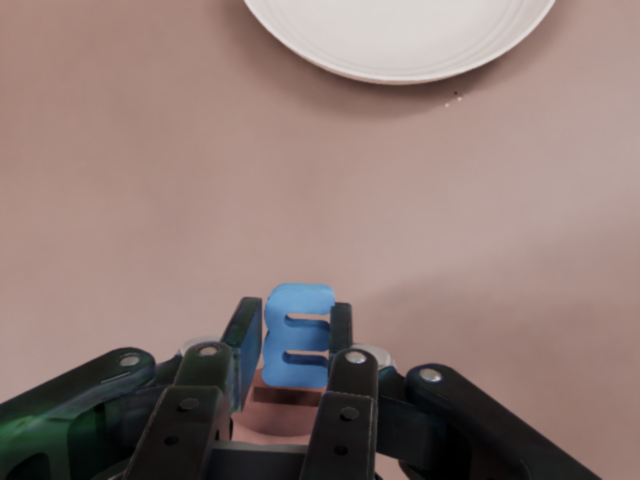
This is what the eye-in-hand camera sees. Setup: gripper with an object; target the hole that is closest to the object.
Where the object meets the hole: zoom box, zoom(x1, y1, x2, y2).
zoom(220, 250, 440, 470)
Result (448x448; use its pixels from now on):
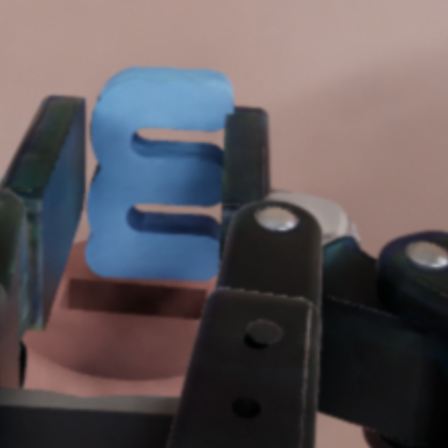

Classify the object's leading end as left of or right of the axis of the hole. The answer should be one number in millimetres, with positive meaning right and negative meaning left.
3.0

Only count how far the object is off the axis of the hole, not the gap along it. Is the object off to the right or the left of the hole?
It's off to the right.

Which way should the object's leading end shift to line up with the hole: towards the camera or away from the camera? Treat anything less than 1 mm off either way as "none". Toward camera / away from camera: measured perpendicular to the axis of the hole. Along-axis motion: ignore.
Away

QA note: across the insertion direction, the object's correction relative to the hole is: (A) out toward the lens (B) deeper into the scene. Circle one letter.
B

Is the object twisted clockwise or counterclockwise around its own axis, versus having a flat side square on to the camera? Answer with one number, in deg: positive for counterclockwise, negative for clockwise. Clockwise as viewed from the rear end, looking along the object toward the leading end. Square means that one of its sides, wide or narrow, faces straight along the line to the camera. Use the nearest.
-2

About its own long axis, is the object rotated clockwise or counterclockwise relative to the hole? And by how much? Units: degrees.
2 degrees counterclockwise
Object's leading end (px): (153, 269)
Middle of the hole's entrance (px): (134, 298)
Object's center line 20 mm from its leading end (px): (160, 164)
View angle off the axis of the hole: 57 degrees
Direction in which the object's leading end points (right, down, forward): [-0.07, 0.98, 0.21]

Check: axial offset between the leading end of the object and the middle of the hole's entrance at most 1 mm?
No
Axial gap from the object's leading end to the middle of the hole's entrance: 7.0 mm
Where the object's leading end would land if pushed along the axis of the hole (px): (151, 304)
